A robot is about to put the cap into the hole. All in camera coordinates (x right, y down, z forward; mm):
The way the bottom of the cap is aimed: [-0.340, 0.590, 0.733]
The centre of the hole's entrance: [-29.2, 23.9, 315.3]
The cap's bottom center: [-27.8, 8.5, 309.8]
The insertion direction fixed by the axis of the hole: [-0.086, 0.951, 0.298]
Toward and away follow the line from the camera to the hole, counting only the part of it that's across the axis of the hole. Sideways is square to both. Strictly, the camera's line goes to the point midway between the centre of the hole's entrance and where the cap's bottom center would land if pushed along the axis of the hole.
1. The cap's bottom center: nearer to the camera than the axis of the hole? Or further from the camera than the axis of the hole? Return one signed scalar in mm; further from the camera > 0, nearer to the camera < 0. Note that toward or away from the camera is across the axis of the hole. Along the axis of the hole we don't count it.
-0.6

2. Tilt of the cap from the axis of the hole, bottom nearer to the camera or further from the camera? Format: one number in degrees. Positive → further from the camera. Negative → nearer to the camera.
34

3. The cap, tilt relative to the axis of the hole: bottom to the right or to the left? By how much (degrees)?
Left, 14°
